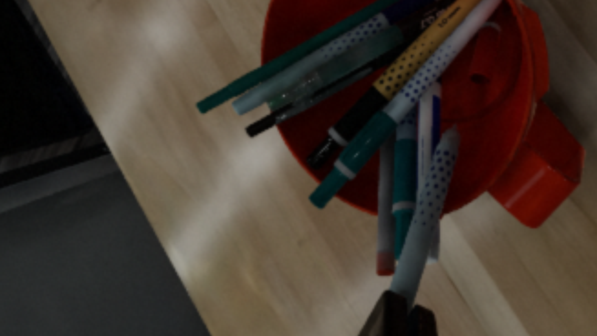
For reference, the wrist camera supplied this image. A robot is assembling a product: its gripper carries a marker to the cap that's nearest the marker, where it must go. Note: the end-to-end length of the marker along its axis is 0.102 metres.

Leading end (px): (455, 123)
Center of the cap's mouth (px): (479, 79)
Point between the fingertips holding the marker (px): (395, 323)
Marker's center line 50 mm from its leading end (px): (424, 223)
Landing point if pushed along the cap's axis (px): (467, 77)
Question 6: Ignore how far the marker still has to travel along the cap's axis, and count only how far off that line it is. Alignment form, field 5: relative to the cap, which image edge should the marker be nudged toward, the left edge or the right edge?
Right edge
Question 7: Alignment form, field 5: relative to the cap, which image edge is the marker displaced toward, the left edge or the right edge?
Left edge
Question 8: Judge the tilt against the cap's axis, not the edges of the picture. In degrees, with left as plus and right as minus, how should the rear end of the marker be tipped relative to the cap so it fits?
-3°
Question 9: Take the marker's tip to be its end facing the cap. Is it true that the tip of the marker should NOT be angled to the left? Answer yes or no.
no
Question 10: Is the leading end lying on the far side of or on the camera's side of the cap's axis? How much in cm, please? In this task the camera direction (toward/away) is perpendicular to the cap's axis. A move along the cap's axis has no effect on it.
Far side, 0.08 cm
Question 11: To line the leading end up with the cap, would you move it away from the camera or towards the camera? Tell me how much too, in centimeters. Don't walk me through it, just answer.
Towards, 0.08 cm
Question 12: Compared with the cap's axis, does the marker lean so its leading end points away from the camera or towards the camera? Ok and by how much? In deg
Away, 12 degrees
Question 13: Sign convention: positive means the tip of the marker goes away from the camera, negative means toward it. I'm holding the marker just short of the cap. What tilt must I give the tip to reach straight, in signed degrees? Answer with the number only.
-12
